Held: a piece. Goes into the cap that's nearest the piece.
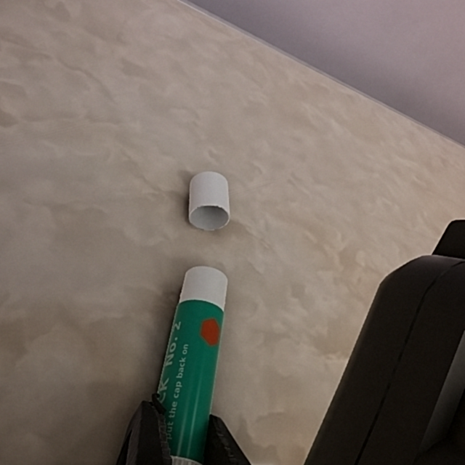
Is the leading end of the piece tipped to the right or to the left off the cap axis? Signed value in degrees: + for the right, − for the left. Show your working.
Leading end at (206, 277)
50 mm back along its center line: (184, 400)
If it were straight, that would be at (207, 402)
The difference has a component of 23.1 px to the left
At about 2.91 px/mm, that's 23.1 / 2.91 = 7.9 mm
Its back end leans asin(7.9 / 50) = 9° that way, so its leading end points to the right
=> 9

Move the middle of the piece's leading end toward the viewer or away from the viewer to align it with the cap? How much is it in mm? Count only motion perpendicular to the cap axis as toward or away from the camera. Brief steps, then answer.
Leading end at (206, 277), cap at (209, 217)
Gap along the axis ≈ 34.4 mm
Pushed straight in, it lands at (206, 214)
Its miss has a component of 3.3 px toward the viewer
Scale that way ≈ 1.34 px/mm
Offset = 3.3 / 1.34 = 2.5 mm
=> Away, 2.5 mm

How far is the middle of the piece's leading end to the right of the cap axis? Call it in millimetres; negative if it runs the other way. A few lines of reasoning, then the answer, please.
Leading end at (206, 277), cap at (209, 217)
Gap along the axis ≈ 34.4 mm
Pushed straight in, it lands at (206, 214)
Its miss has a component of 3.2 px to the left
Scale that way ≈ 2.12 px/mm
Offset = 3.2 / 2.12 = 1.5 mm
=> -1.5

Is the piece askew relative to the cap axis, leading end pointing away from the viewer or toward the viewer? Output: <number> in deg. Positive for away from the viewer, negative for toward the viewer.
2

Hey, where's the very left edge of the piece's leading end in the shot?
(185, 275)

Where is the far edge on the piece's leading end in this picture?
(206, 289)

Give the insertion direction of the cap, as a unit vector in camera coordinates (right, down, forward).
[-0.04, -0.80, 0.60]

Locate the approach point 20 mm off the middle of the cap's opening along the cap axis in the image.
(209, 252)

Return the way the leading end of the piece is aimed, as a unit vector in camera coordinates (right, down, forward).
[0.11, -0.77, 0.63]

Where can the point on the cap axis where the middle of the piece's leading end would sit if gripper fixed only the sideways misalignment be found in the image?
(210, 280)
